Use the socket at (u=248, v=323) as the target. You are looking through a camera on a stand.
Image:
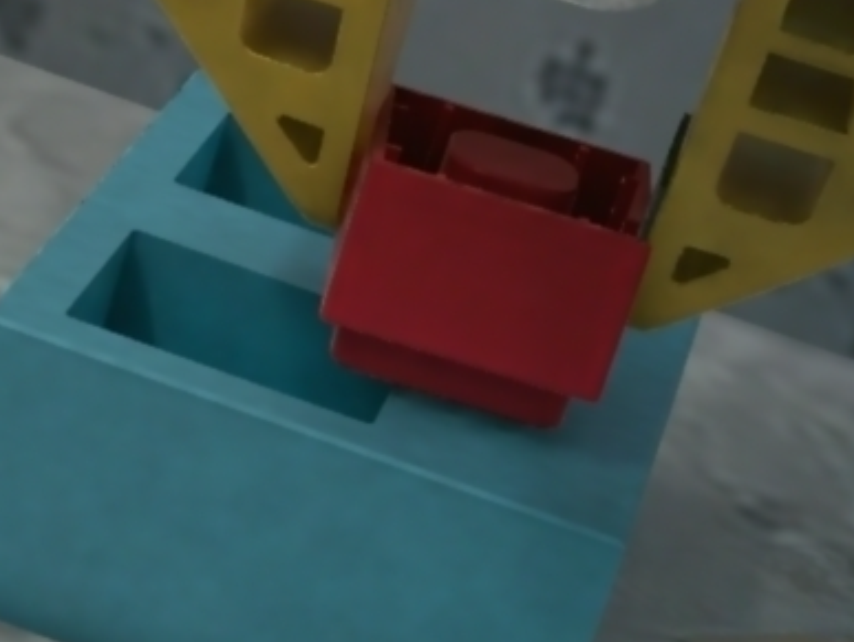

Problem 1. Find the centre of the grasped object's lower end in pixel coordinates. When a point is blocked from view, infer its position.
[448, 359]
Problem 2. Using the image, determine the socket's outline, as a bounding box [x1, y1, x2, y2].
[63, 228, 423, 425]
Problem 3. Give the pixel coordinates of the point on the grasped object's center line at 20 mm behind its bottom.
[502, 197]
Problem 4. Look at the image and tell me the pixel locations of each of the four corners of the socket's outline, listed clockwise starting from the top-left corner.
[133, 228], [423, 330], [372, 425], [63, 314]
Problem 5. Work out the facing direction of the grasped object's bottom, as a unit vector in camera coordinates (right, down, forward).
[-0.27, 0.90, 0.33]
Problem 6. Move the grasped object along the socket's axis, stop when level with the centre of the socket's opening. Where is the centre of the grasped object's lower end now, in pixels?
[444, 371]
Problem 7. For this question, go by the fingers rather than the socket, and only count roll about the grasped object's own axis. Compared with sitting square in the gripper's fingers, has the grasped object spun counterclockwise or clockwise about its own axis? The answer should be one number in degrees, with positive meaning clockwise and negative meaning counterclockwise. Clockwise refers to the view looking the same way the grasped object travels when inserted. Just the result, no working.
-6
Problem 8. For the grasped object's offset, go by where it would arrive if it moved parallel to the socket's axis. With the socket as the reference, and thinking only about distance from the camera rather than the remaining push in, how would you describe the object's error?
Further from the camera than the target
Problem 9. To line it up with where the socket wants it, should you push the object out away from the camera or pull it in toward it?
Pull in
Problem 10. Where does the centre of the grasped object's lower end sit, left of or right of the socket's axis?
Right
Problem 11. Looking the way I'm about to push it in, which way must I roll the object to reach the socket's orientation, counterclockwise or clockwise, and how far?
Clockwise, 7°.
